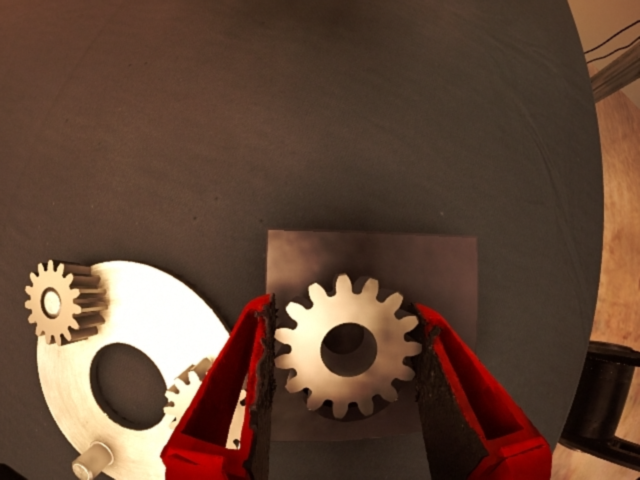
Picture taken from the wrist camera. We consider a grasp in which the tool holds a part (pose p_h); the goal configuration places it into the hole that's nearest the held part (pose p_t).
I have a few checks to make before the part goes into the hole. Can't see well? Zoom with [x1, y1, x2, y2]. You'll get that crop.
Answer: [190, 120, 540, 470]
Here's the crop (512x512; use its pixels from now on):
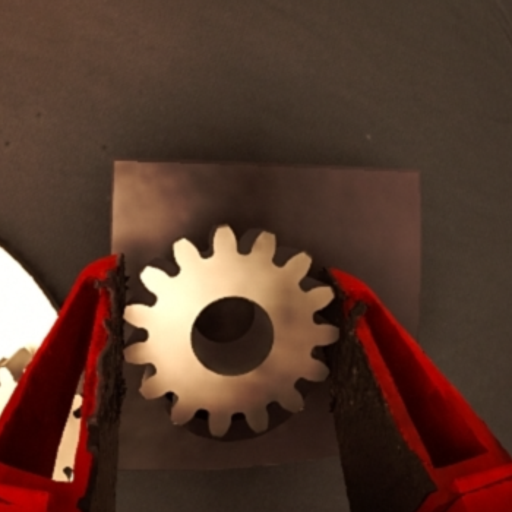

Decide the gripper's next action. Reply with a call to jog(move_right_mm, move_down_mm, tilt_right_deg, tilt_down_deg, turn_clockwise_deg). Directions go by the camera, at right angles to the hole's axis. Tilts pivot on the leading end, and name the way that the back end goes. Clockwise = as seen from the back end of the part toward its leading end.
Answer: jog(6.5, 18.1, 6, -1, 0)

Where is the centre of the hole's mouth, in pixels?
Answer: x=237, y=367

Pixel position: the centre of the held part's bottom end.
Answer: x=223, y=312

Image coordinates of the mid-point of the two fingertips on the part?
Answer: x=227, y=288

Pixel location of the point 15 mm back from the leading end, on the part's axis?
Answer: x=228, y=325

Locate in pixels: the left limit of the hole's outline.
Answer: x=152, y=370

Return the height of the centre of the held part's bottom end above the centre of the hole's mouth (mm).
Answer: 13.9 mm

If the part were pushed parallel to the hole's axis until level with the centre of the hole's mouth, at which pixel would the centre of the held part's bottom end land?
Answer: x=214, y=304

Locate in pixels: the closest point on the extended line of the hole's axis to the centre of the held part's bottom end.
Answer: x=248, y=381

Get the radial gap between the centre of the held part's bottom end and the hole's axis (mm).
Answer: 19.2 mm
